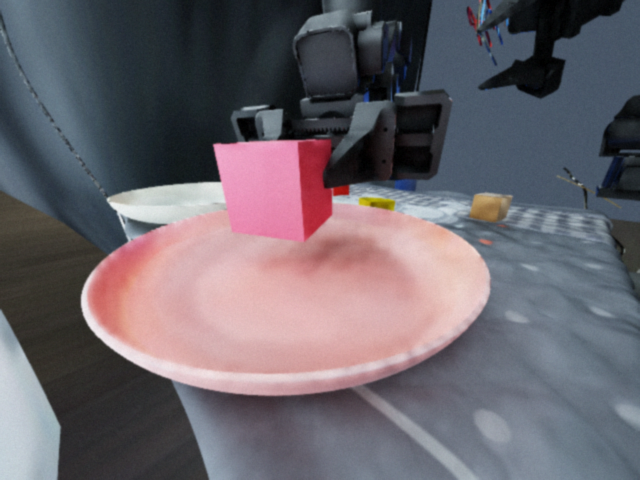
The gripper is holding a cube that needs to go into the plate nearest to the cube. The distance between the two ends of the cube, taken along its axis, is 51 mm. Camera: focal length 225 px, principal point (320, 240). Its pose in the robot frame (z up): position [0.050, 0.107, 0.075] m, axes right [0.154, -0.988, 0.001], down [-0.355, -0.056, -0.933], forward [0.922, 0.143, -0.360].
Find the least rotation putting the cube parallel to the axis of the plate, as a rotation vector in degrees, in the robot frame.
[1, 4, 0]

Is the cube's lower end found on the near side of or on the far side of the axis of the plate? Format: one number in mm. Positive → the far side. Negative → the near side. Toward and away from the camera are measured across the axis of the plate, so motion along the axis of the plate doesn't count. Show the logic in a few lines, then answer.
Leading end at (286, 223), plate at (299, 233)
Gap along the axis ≈ 3.5 mm
Pushed straight in, it lands at (286, 228)
Its miss has a component of 6.1 px to the far side
Scale that way ≈ 0.48 px/mm
Offset = 6.1 / 0.48 = 12.7 mm
Answer: 12.7

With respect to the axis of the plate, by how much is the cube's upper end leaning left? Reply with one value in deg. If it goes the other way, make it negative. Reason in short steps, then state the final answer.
Leading end at (286, 223)
50 mm back along its center line: (278, 142)
If it were straight, that would be at (281, 142)
The difference has a component of 3.5 px left
At about 1.71 px/mm, that's 3.5 / 1.71 = 2.0 mm
Its upper end leans asin(2.0 / 50) = 2° that way, so its leading end points right
Answer: 2

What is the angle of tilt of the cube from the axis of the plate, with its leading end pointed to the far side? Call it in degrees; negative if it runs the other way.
3

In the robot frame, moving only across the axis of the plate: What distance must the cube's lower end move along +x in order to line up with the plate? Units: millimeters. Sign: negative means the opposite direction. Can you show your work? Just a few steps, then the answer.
Move right ≈ 8.6 mm, along [0.28, -0.96, 0.00]
Move to the far side ≈ -12.7 mm, along [0.96, 0.28, 0.00]
x: 8.6 × 0.28 + -12.7 × 0.96 = -9.8 mm
Answer: -9.8

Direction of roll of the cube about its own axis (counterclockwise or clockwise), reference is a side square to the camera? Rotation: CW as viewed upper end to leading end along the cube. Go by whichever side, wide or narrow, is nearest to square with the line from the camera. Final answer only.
clockwise

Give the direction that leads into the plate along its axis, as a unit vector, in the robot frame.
[0.00, 0.00, -1.00]

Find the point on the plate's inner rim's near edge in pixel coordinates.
(317, 370)

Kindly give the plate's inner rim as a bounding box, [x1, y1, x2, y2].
[87, 202, 484, 372]

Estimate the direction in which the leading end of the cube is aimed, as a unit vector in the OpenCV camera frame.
[0.03, 0.91, 0.42]
